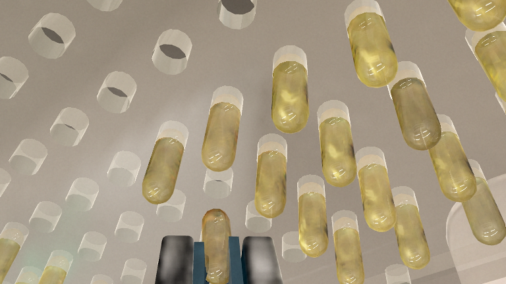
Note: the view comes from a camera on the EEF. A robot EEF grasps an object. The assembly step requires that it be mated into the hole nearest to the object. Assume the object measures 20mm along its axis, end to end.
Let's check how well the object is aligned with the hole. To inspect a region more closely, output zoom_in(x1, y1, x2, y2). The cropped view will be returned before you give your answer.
zoom_in(140, 124, 300, 284)
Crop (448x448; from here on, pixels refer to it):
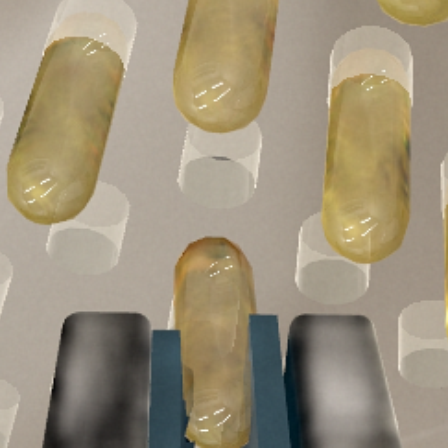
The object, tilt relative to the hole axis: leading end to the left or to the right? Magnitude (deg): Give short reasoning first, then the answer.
Leading end at (211, 249)
10 mm back along its center line: (217, 339)
If it were straight, that would be at (194, 356)
The difference has a component of 19.2 px to the right
At about 13.74 px/mm, that's 19.2 / 13.74 = 1.4 mm
Its tail end leans asin(1.4 / 10) = 8° that way, so its leading end points to the left
Final answer: left, 8°
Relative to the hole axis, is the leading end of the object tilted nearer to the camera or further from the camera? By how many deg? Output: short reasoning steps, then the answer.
If it were straight, the object would be seen about 51° from end-on
It's seen about 40° from end-on
Its tail end leans 51 - 40 = 11° nearer to the camera, so its leading end points further from the camera
Final answer: further, 11°
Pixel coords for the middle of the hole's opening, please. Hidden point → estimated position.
(216, 182)
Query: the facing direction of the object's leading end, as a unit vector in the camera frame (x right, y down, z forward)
[-0.11, -0.52, 0.85]
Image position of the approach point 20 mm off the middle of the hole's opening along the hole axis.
(183, 396)
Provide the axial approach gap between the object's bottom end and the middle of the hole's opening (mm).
5.2 mm
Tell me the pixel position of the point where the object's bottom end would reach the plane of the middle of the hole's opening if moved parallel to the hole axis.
(218, 200)
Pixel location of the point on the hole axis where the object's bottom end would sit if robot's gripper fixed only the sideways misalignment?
(208, 232)
